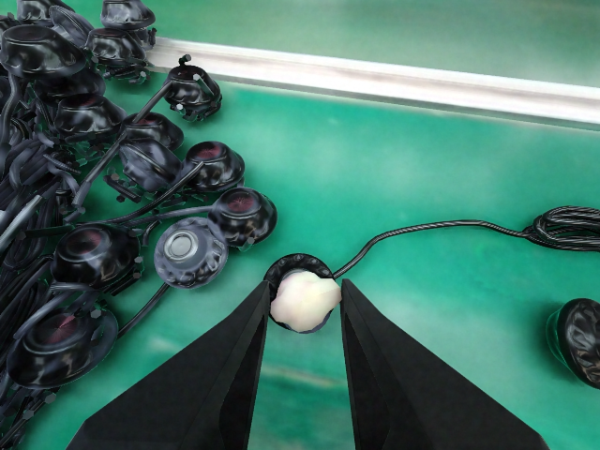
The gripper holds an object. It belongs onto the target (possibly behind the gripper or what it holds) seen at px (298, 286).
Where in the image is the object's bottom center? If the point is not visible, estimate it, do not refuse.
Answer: x=304, y=305

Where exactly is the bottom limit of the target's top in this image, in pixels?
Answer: x=298, y=306

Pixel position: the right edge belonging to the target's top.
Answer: x=317, y=286

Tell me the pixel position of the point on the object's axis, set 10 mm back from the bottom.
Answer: x=304, y=303

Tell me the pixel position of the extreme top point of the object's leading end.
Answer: x=304, y=278

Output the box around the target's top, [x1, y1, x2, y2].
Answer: [279, 268, 317, 306]

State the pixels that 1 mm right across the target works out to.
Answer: 2.0

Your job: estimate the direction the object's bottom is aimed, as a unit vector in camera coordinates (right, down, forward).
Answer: [0.02, 0.38, 0.93]

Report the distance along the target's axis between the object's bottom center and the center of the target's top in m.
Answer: Can't tell exactly from nearly end-on: probably 0.000 to 0.010 m. A side view would help.

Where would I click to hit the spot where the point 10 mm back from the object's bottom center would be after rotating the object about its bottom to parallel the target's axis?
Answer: x=304, y=303

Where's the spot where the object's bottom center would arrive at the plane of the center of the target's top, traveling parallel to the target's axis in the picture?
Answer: x=304, y=305

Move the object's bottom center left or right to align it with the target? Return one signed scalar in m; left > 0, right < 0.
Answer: 0.003

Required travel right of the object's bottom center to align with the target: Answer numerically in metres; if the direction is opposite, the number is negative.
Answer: -0.003

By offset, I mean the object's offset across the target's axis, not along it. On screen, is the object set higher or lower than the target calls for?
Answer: lower

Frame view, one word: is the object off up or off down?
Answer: down
